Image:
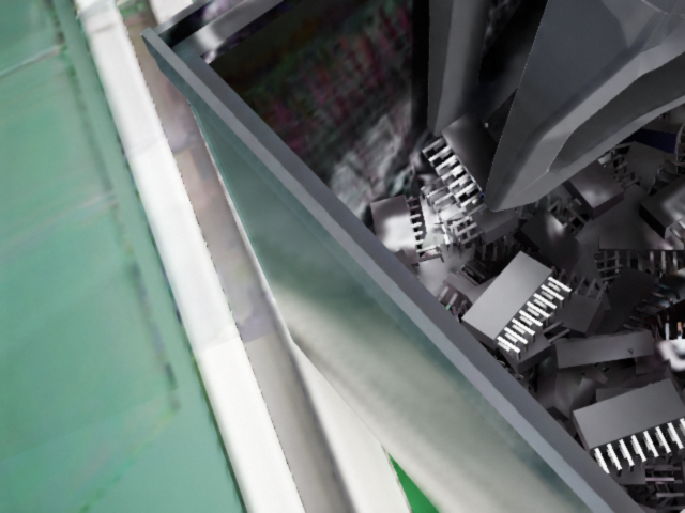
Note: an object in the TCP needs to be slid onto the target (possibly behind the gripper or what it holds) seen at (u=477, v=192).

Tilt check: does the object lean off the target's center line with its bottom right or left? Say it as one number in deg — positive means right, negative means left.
4
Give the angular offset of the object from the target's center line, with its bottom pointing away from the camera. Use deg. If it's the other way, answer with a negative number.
18
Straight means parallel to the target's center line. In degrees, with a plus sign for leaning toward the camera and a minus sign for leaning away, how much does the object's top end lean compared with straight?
+18°
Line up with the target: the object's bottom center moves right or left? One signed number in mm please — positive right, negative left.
0
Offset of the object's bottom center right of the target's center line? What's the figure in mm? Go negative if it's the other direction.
0
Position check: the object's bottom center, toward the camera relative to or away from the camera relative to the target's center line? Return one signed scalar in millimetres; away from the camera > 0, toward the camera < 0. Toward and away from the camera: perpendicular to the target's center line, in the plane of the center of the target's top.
0
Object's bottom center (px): (473, 170)
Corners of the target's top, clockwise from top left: (437, 171), (469, 153), (518, 215), (485, 233)
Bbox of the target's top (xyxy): [437, 153, 518, 233]
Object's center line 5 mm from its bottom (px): (471, 163)
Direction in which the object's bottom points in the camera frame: [0.21, 0.22, 0.95]
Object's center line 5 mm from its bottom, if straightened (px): (472, 157)
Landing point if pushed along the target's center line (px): (476, 192)
